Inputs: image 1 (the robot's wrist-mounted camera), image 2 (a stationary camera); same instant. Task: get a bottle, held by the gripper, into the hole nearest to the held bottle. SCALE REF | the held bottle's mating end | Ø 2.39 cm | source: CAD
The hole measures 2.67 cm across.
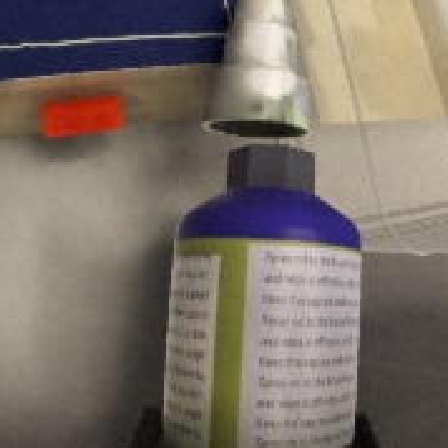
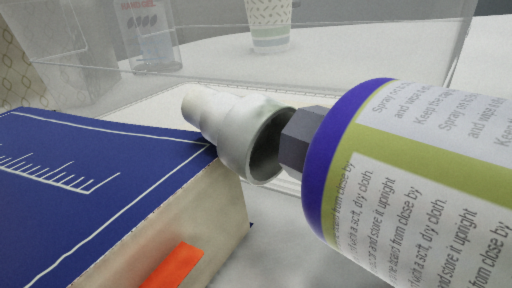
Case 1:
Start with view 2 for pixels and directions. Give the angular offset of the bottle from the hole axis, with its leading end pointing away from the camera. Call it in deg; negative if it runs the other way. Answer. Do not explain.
9
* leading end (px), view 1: [272, 157]
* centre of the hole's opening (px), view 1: [254, 129]
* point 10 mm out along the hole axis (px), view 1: [251, 163]
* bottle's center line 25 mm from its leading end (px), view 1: [268, 246]
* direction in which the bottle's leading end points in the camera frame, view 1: [0.05, -0.93, 0.36]
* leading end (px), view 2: [303, 140]
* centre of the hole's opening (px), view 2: [275, 147]
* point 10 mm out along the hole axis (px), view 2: [298, 160]
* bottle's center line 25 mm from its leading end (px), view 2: [371, 166]
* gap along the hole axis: 8.2 mm
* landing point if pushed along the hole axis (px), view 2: [284, 131]
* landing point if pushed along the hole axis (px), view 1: [274, 129]
